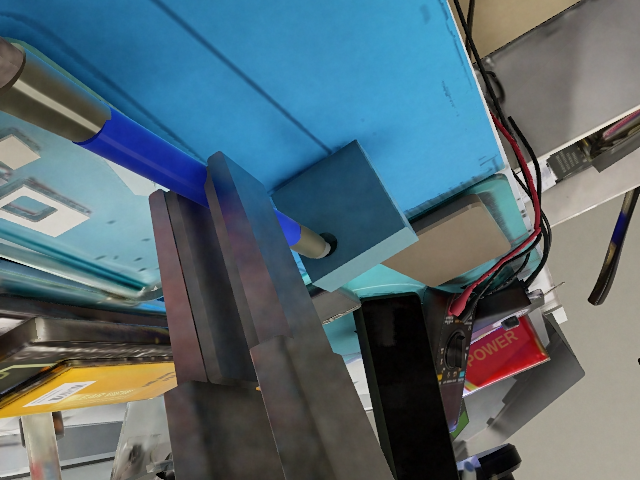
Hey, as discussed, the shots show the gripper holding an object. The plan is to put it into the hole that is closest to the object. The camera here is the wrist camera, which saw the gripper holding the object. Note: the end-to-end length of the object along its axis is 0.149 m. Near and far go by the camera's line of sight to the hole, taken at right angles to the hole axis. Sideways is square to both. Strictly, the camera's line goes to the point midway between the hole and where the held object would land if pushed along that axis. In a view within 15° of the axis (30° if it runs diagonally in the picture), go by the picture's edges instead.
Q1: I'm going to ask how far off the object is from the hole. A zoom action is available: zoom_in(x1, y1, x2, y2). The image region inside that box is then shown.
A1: zoom_in(270, 220, 370, 320)
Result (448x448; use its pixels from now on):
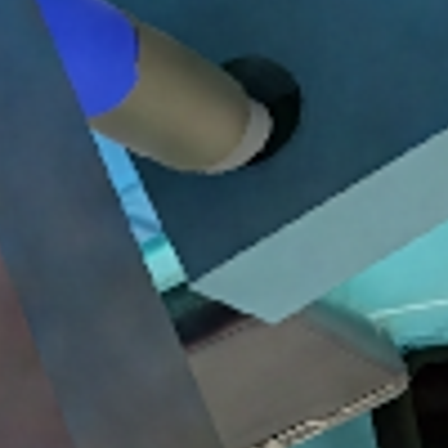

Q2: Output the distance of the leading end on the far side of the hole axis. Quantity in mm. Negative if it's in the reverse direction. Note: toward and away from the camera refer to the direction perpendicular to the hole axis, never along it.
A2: -4

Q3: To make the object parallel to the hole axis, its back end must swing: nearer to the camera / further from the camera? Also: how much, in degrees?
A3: Further, 1°

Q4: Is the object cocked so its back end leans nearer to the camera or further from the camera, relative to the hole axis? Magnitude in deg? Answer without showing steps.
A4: Nearer, 1°

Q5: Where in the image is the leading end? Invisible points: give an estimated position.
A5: (225, 135)

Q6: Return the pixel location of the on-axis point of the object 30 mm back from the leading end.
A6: (70, 50)

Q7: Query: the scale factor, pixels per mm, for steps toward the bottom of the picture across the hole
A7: 11.6

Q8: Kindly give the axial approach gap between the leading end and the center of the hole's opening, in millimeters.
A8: 10 mm

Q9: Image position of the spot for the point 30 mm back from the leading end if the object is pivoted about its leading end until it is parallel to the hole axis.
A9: (67, 43)

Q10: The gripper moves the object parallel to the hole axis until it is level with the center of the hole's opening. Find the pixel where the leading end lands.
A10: (267, 159)
